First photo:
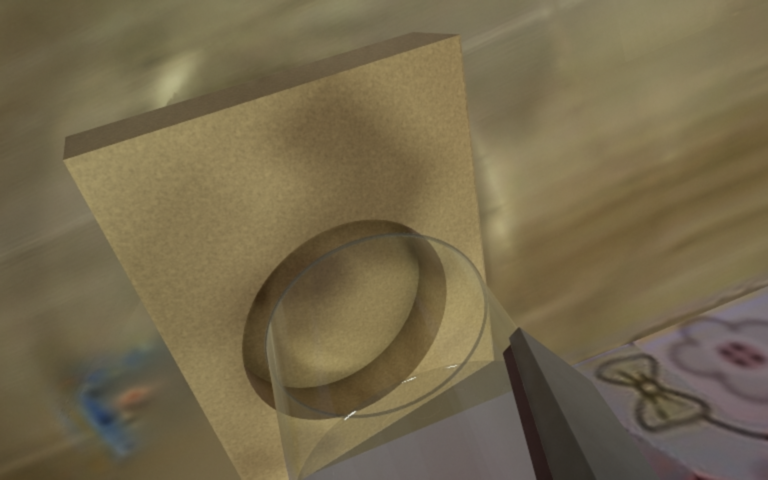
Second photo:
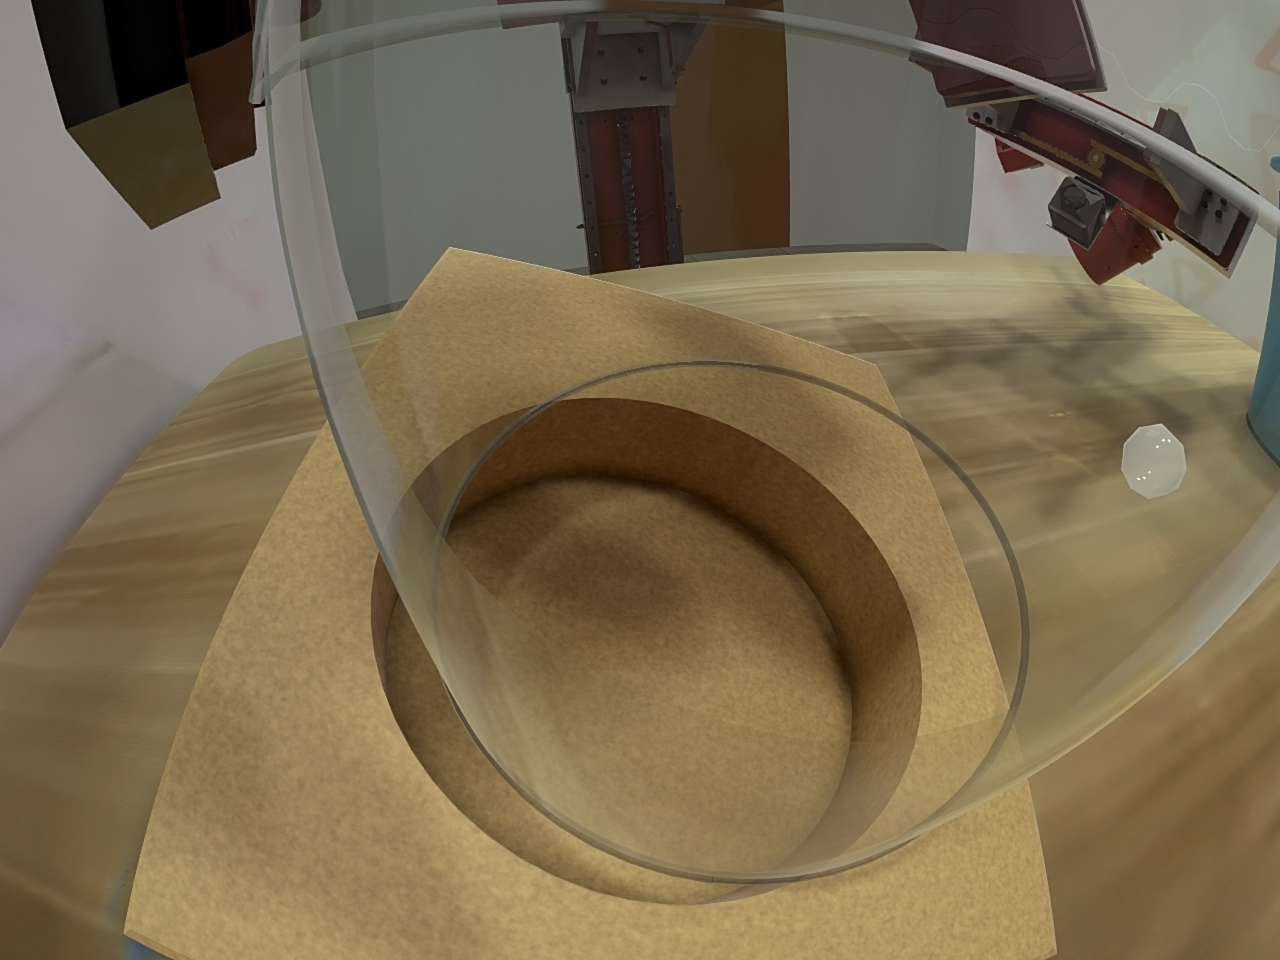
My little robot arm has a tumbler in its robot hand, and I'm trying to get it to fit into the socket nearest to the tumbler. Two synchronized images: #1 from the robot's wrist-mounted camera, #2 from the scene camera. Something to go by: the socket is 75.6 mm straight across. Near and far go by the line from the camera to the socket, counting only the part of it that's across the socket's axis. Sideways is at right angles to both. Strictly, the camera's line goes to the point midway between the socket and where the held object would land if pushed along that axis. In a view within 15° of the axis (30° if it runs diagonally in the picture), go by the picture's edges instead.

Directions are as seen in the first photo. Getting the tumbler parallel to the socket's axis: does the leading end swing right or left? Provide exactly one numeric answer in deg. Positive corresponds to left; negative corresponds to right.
14

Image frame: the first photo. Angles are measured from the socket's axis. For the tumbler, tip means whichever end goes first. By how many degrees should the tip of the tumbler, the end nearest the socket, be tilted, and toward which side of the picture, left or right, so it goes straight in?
14° to the left

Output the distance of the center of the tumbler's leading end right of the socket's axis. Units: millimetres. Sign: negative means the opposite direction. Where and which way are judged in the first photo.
4.6

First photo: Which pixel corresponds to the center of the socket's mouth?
(355, 325)

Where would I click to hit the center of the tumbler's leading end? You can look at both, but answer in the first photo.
(381, 333)

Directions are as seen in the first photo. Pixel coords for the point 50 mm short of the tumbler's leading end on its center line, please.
(437, 466)

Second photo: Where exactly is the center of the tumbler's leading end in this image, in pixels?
(749, 550)

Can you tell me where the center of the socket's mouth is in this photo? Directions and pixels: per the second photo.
(682, 593)

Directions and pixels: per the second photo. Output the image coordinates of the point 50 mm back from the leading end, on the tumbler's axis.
(859, 81)

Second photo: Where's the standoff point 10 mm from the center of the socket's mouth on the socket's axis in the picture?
(711, 547)

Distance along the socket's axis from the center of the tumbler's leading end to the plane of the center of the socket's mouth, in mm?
10.2 mm

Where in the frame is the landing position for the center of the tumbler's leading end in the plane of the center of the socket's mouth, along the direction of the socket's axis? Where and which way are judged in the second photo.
(716, 596)

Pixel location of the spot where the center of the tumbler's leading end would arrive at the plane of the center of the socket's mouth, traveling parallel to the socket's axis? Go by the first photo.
(367, 318)

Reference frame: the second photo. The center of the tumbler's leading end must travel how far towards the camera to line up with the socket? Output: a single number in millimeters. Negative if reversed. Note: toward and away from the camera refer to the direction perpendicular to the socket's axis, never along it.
2.8
